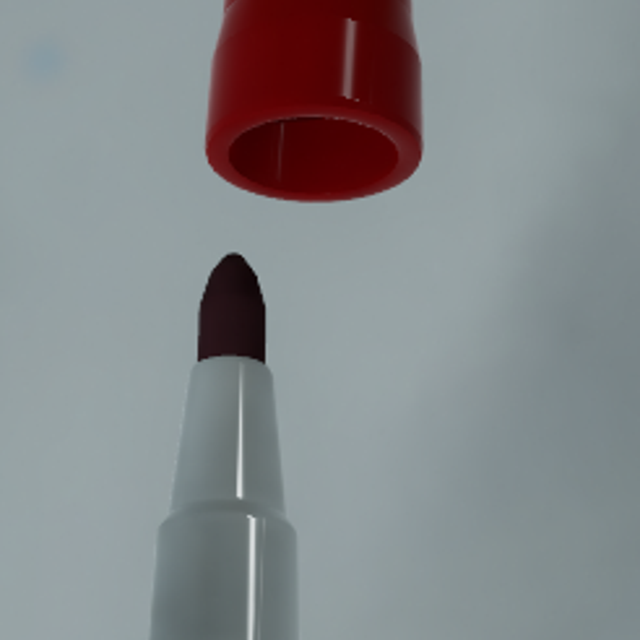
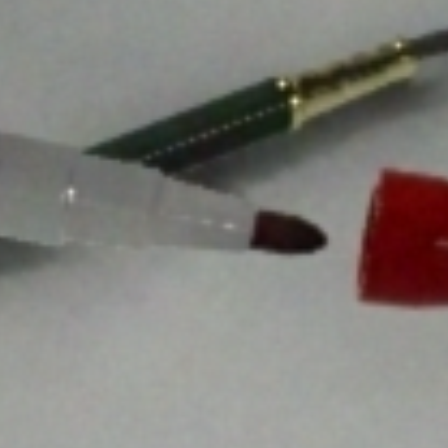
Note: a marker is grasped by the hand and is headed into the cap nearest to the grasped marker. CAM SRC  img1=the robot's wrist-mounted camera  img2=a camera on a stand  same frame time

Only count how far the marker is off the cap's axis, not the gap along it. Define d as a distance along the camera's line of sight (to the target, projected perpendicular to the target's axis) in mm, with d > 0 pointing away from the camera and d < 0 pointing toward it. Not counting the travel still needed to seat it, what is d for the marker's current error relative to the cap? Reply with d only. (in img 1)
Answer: 8.0
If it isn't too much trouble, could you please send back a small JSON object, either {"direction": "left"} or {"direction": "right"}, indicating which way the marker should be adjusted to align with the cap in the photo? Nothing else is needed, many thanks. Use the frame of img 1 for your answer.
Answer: {"direction": "right"}
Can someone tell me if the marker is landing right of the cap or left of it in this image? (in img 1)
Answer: It's landing left of it.
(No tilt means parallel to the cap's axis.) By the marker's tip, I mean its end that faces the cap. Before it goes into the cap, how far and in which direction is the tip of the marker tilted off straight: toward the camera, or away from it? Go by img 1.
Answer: 6° away from the camera
